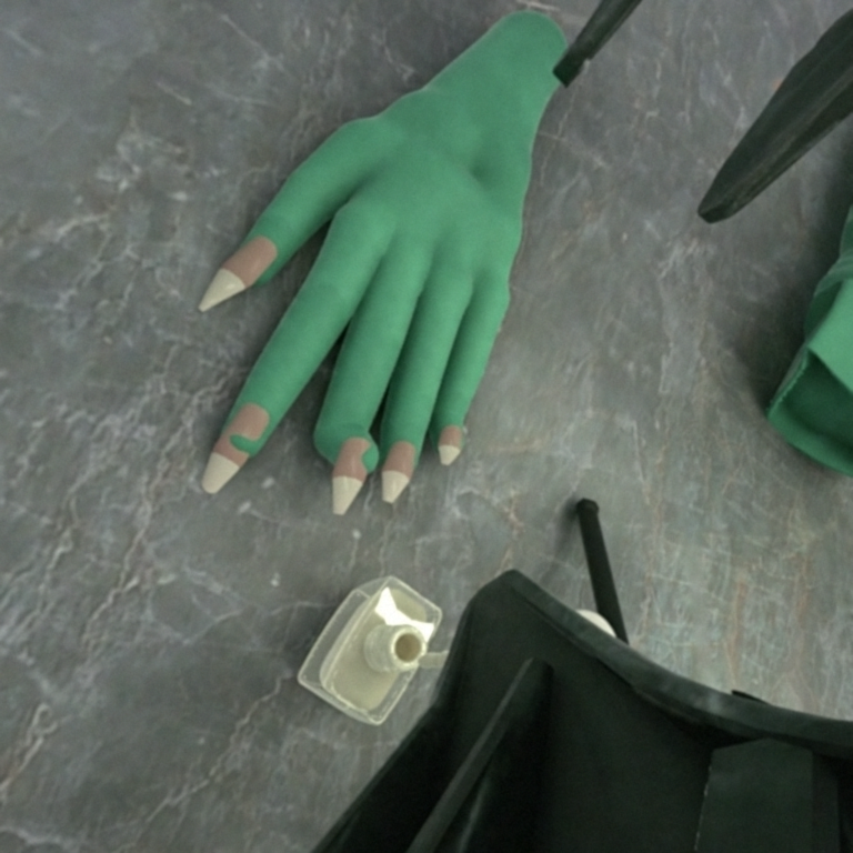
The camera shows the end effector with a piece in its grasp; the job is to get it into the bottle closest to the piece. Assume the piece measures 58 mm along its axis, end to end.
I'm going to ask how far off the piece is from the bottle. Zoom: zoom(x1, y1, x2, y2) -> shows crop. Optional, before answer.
zoom(360, 600, 480, 720)
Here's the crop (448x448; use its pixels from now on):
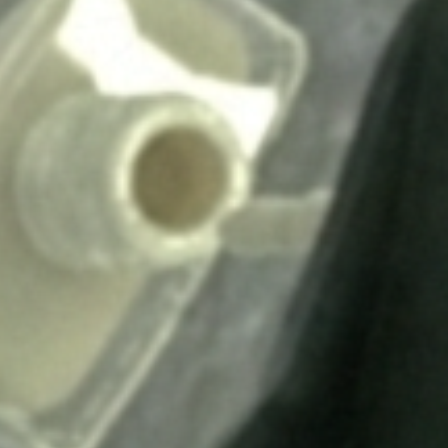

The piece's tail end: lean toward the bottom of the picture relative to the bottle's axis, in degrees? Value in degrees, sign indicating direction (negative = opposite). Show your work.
Leading end at (229, 227)
10 mm back along its center line: (311, 224)
If it were straight, that would be at (301, 228)
The difference has a component of 3.1 px toward the top of the picture
At about 17.29 px/mm, that's 3.1 / 17.29 = 0.2 mm
Its tail end leans asin(0.2 / 10) = 1° that way, so its leading end points toward the bottom of the picture
=> -1

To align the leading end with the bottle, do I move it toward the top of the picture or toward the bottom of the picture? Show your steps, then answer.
Leading end at (229, 227), bottle at (179, 178)
Gap along the axis ≈ 7.2 mm
Pushed straight in, it lands at (182, 226)
Its miss has a component of 48.3 px toward the bottom of the picture
Scale that way ≈ 15.75 px/mm
Offset = 48.3 / 15.75 = 3.1 mm
=> Up

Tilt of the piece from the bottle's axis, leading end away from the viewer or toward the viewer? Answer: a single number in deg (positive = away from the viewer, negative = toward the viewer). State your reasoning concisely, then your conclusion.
If it were straight, the piece would be seen about 26° from end-on
It's seen about 30° from end-on
Its tail end leans 30 - 26 = 4° away from the viewer, so its leading end points toward the viewer
=> -4

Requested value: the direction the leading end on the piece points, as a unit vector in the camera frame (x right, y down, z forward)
[-0.51, 0.29, 0.81]

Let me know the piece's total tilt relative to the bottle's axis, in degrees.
4
